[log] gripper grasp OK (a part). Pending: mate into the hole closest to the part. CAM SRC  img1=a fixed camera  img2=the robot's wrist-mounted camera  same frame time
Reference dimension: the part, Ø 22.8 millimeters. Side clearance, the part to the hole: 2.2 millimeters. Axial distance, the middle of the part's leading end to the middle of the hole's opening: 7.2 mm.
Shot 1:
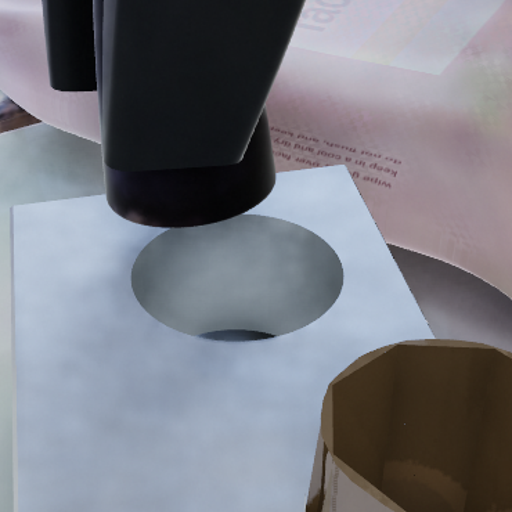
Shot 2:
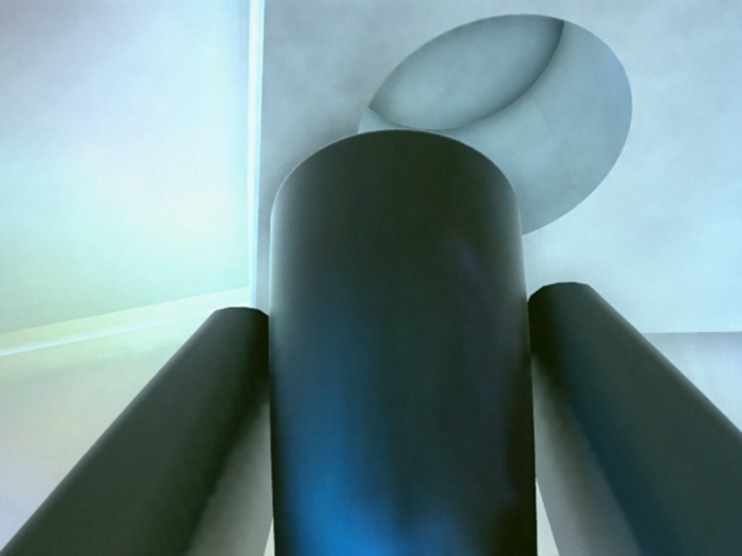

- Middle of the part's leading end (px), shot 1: (190, 188)
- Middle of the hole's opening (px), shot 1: (234, 272)
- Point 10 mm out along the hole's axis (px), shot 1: (234, 210)
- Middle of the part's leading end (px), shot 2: (394, 223)
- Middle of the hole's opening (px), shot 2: (493, 144)
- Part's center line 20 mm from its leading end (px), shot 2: (400, 409)
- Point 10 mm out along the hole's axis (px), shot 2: (519, 211)
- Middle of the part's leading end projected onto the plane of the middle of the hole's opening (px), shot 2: (384, 175)
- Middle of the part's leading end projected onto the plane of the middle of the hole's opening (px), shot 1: (191, 231)
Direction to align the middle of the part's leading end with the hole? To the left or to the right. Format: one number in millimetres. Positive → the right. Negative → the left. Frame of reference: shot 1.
+6
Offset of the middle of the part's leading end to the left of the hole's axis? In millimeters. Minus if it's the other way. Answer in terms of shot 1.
+6
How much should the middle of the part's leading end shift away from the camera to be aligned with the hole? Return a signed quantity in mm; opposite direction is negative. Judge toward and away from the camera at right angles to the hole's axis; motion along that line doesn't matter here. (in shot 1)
-10
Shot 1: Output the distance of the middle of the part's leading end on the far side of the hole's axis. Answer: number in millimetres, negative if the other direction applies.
+10
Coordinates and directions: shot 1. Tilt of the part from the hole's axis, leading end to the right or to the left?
Right
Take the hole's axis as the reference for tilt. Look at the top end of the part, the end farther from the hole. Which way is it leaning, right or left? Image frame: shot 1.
Left
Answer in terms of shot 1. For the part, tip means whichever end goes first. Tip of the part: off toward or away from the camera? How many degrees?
Toward, 6°
